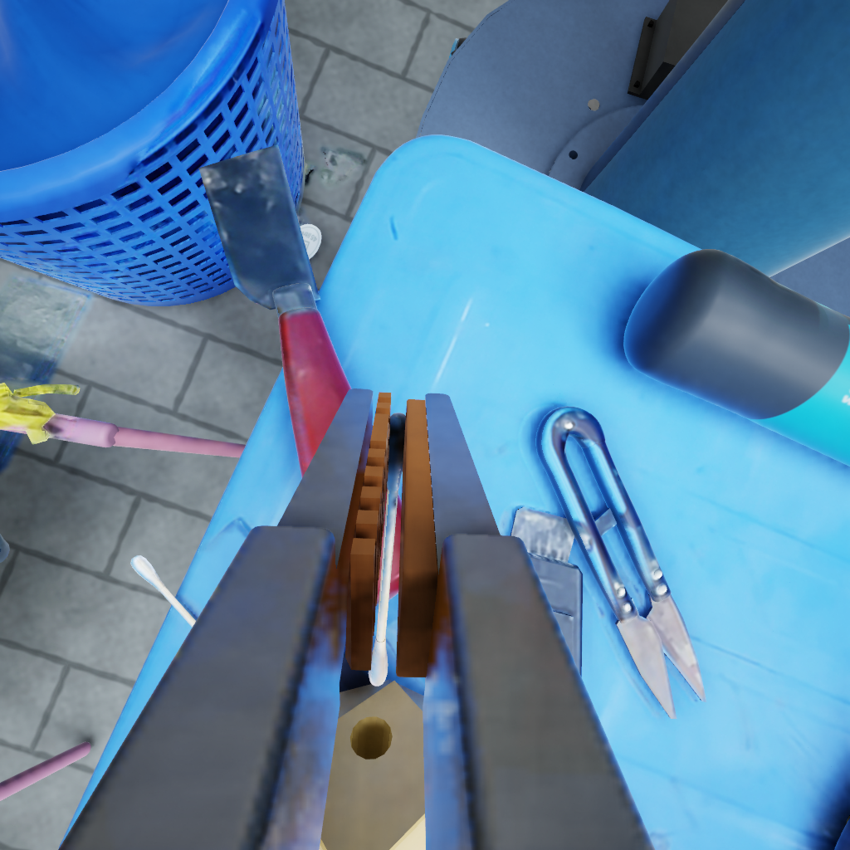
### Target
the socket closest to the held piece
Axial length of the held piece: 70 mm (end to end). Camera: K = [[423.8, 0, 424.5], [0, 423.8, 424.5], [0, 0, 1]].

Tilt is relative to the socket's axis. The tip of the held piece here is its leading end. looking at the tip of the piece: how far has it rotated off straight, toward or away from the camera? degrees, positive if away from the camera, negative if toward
+7°
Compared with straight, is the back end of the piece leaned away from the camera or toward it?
Toward the camera
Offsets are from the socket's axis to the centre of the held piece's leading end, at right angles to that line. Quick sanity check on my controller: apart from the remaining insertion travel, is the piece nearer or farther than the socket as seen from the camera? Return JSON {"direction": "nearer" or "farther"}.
{"direction": "farther"}
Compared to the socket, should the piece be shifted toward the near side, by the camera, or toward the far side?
Toward the near side, 2 mm.
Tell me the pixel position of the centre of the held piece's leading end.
(377, 681)
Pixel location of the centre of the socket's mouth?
(371, 736)
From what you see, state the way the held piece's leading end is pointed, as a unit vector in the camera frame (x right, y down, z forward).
[-0.10, 0.91, 0.41]
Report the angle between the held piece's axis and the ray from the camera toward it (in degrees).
34°
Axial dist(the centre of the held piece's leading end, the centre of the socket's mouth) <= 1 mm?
No
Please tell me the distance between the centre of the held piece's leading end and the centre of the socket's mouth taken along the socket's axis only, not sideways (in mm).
16 mm
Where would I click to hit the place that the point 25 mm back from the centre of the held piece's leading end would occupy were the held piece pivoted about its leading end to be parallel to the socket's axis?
(384, 594)
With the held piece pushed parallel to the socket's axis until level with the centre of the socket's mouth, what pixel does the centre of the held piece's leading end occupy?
(372, 730)
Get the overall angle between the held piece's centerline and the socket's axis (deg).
7°
